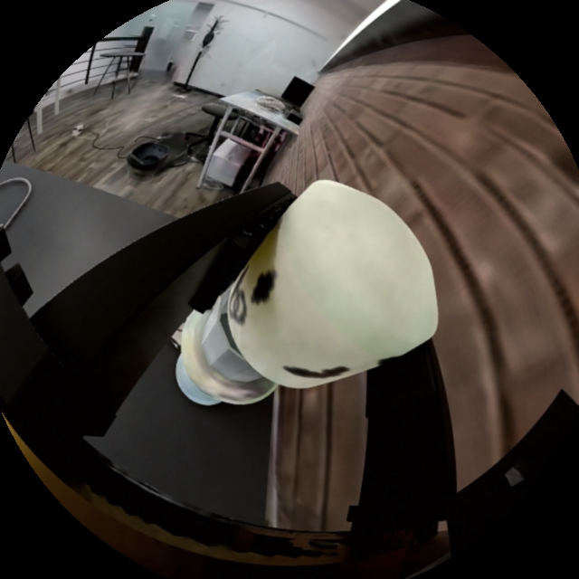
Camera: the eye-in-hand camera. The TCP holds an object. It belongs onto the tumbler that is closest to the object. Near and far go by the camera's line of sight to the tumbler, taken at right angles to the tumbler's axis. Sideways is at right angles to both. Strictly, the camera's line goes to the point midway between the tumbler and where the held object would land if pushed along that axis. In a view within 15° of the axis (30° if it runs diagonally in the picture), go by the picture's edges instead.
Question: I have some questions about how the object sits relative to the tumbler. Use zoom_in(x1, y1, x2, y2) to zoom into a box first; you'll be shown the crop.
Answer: zoom_in(190, 150, 470, 430)
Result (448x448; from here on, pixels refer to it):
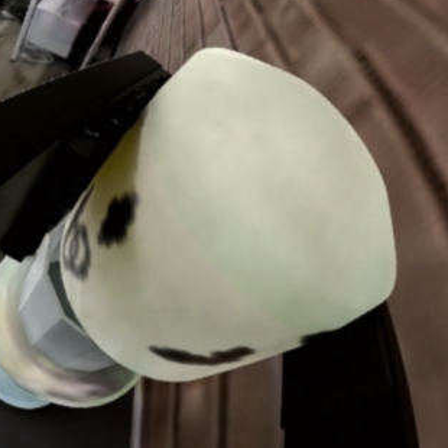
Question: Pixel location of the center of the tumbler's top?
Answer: [125, 271]
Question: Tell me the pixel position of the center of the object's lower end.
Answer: [169, 269]
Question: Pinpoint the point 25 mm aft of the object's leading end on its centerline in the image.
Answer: [223, 228]
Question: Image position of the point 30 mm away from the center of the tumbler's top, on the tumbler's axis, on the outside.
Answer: [170, 232]
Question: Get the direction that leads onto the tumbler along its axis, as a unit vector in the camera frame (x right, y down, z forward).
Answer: [-0.50, 0.47, 0.72]
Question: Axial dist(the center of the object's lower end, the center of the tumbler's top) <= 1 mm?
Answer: no
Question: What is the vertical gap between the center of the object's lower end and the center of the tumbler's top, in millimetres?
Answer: 23.1
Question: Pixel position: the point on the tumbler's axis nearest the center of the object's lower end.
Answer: [158, 243]
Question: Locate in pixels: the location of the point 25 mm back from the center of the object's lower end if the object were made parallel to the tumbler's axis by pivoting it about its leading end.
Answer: [223, 229]
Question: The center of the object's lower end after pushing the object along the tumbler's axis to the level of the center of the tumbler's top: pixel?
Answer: [133, 294]
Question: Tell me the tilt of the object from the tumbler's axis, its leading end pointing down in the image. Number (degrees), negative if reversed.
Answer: 0
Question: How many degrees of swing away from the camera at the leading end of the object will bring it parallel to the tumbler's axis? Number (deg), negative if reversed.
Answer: 0
